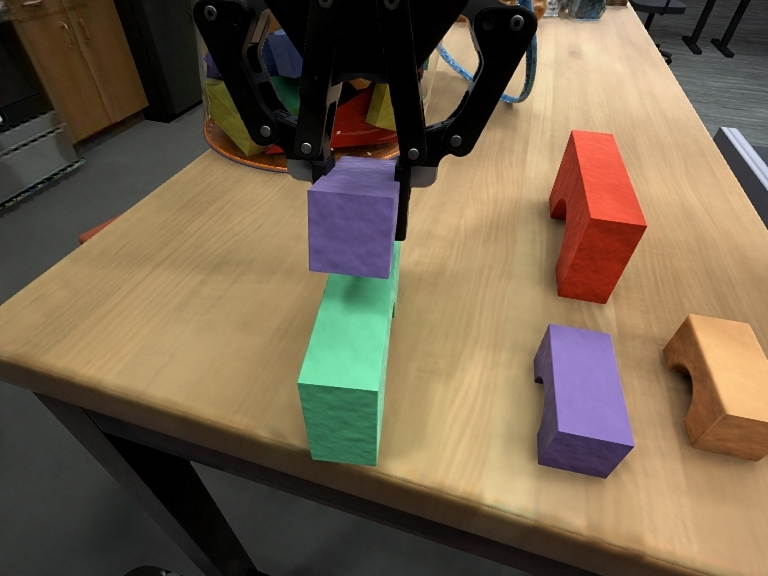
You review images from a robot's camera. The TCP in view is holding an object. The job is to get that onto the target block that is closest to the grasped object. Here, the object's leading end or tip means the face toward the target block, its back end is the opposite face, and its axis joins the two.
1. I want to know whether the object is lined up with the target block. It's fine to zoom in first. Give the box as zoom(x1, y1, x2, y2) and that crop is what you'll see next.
zoom(210, 160, 600, 550)
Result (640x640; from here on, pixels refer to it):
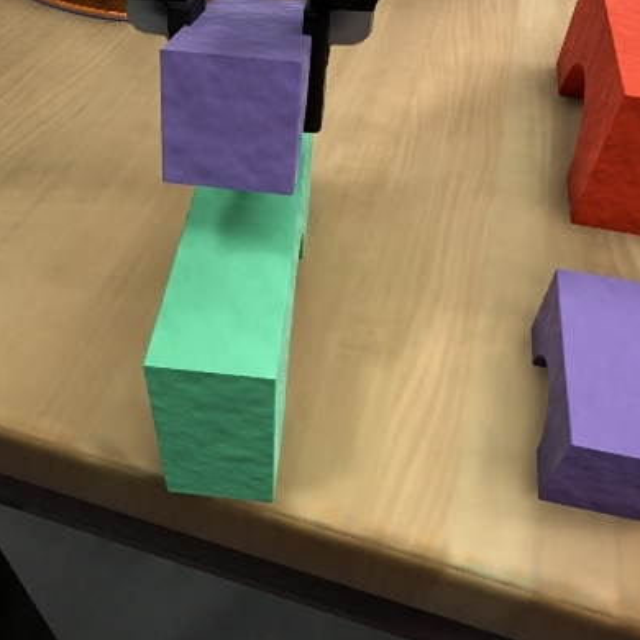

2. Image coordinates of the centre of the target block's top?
[248, 189]

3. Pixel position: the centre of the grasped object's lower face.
[248, 138]

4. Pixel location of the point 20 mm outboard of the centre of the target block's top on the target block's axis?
[247, 142]

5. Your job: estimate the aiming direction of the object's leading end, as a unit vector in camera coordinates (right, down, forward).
[-0.06, 0.88, 0.47]

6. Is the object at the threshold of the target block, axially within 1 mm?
no

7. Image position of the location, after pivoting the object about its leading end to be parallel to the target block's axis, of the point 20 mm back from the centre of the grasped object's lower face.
[247, 86]

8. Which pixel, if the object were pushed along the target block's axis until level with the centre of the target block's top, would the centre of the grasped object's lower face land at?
[248, 189]

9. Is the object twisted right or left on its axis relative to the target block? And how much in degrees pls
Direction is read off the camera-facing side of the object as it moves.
1 degree left

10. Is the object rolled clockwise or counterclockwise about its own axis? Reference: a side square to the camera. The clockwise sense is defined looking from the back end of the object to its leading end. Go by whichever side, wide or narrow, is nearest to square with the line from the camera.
clockwise

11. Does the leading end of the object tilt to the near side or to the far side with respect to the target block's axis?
near side

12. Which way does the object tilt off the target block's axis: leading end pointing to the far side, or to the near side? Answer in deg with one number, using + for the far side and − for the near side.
-15

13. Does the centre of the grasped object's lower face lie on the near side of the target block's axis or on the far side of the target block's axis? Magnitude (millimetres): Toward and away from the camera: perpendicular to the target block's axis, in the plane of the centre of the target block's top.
0.1 mm to the far side
